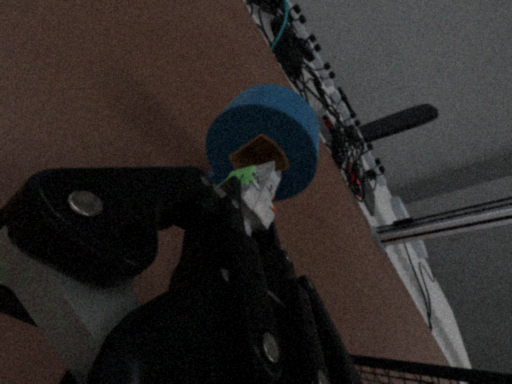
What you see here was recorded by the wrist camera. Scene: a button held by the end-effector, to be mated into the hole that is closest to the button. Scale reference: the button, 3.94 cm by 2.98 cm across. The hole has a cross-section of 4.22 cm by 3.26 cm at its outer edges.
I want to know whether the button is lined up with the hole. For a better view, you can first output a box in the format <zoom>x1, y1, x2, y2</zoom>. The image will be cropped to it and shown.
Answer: <zoom>200, 120, 320, 240</zoom>
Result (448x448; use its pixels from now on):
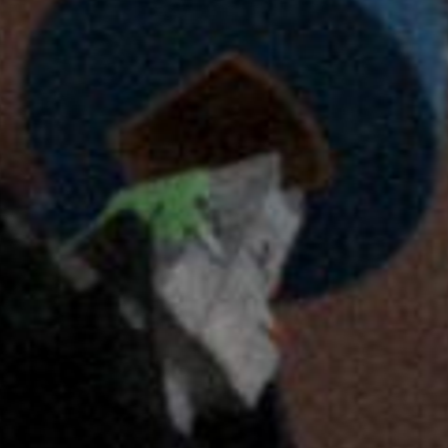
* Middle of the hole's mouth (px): [217, 156]
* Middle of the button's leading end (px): [225, 188]
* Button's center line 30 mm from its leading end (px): [170, 289]
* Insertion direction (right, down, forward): [0.25, -0.67, 0.69]
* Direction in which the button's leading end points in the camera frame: [0.36, -0.70, 0.61]
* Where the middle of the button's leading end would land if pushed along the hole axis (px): [235, 164]
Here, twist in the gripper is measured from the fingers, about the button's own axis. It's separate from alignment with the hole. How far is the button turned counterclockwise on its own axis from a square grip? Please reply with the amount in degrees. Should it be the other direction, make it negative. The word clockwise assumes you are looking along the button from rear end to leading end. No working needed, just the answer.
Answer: -7
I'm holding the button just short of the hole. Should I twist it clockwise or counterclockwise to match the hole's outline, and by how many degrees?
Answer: Counterclockwise, 9 degrees.
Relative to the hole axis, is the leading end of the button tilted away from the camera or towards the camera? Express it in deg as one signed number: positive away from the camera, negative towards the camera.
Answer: -6
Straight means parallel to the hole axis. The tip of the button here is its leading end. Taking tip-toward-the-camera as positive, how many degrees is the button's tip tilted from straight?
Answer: 6 degrees
